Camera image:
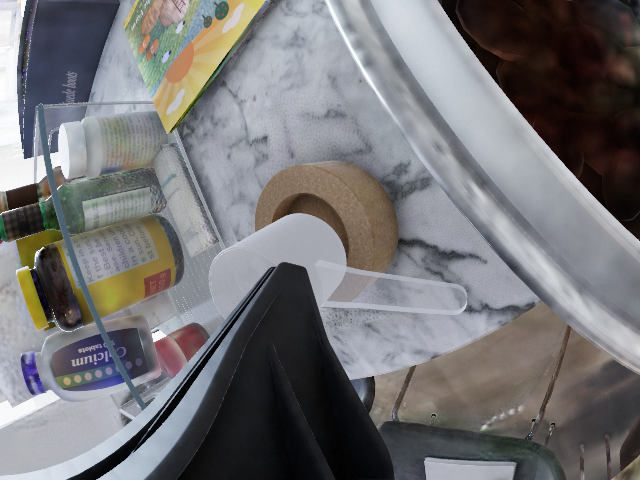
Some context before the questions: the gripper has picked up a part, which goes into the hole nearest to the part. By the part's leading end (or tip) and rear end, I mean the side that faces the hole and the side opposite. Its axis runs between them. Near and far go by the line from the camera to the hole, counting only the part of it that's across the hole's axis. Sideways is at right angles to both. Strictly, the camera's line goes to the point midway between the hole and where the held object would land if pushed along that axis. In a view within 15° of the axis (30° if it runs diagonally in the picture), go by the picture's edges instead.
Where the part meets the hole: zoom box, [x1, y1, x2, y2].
[240, 140, 440, 340]
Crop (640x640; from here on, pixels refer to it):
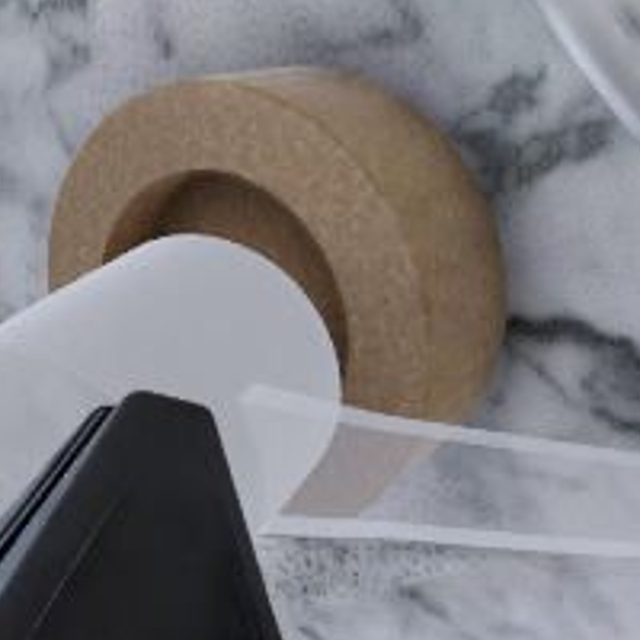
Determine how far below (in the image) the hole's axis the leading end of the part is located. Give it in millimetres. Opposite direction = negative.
6.5
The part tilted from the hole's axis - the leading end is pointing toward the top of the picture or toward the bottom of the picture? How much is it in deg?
7° up
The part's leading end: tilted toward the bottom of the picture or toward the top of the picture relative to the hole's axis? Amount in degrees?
7° up
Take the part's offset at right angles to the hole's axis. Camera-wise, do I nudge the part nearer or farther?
farther
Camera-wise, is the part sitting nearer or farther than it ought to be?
nearer
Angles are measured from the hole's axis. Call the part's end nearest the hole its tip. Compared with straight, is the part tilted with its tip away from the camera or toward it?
It's tilted with its tip away from the camera.
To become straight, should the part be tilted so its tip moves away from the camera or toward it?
It should be tilted so its tip moves toward the camera.
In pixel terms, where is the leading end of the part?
[215, 364]
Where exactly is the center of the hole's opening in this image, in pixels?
[213, 320]
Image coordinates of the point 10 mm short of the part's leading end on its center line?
[185, 390]
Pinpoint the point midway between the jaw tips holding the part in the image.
[148, 407]
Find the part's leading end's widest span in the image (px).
271
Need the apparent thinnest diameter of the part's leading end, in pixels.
219
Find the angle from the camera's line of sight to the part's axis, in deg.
37
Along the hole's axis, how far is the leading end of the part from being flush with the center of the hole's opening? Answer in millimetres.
5.4 mm
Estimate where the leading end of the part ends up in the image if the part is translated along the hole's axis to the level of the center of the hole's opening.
[235, 354]
